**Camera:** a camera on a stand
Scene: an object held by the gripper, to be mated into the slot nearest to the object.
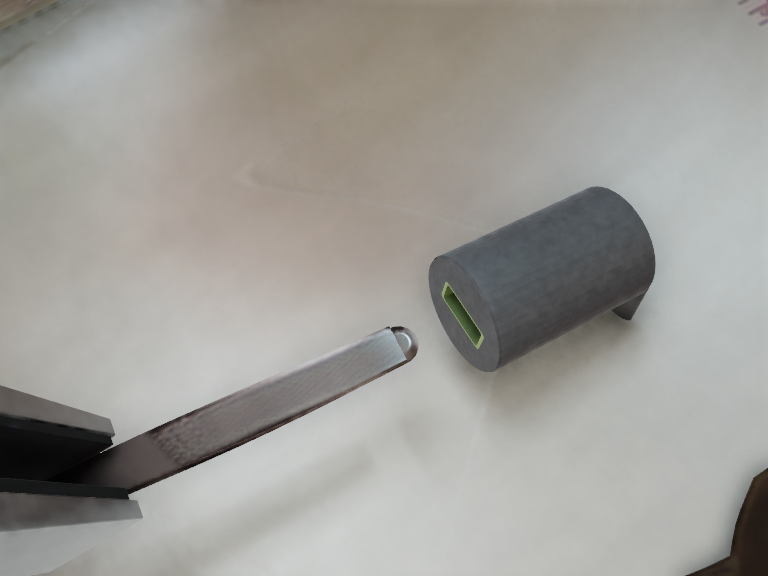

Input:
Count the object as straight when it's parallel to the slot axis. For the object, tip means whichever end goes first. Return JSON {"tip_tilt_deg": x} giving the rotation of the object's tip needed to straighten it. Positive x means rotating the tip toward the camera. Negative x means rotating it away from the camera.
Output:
{"tip_tilt_deg": -8}
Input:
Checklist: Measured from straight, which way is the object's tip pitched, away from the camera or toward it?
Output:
The tip is pitched 8° toward the camera.
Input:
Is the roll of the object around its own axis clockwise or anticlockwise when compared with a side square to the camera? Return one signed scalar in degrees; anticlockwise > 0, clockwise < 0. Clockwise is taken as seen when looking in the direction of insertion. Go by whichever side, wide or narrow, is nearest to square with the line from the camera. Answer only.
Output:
19
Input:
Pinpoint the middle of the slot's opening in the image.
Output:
(461, 315)
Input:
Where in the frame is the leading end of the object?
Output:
(416, 336)
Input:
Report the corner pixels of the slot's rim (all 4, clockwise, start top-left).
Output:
(447, 284), (481, 334), (476, 346), (443, 297)
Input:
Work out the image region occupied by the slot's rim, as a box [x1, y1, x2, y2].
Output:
[443, 284, 481, 346]
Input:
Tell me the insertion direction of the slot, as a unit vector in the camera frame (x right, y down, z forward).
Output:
[0.86, -0.40, 0.31]
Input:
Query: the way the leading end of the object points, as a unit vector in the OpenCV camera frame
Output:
[0.90, -0.41, 0.17]
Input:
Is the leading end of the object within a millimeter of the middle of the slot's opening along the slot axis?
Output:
no
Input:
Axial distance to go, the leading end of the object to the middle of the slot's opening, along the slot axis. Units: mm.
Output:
13 mm
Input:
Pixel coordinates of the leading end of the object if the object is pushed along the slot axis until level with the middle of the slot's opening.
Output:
(462, 313)
